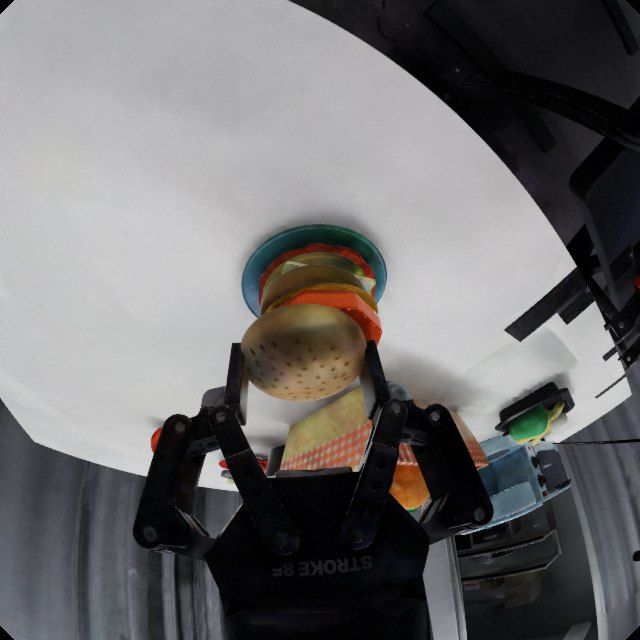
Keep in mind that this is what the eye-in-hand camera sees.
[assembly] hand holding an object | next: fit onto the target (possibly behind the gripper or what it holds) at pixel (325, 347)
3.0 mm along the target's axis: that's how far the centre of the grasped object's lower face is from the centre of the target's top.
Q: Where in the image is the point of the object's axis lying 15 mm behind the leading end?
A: (304, 371)

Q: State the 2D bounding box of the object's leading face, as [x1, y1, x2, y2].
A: [241, 302, 364, 384]

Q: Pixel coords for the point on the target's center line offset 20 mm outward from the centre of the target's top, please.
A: (329, 377)

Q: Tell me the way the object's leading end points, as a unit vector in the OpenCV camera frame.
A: [-0.09, -0.69, 0.72]

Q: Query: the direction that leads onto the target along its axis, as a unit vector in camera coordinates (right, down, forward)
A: [-0.09, -0.74, 0.67]

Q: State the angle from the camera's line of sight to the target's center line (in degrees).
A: 53

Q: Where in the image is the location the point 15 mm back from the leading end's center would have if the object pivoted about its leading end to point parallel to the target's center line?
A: (304, 372)

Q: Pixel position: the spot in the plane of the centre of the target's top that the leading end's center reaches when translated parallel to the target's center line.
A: (302, 345)

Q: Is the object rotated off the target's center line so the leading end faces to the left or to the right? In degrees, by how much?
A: 0 degrees

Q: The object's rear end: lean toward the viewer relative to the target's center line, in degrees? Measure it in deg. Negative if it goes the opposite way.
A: 4

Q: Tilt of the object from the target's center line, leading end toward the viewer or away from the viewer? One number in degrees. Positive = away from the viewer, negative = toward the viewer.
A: 4

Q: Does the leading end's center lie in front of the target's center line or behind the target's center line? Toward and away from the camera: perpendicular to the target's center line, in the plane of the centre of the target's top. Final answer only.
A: in front
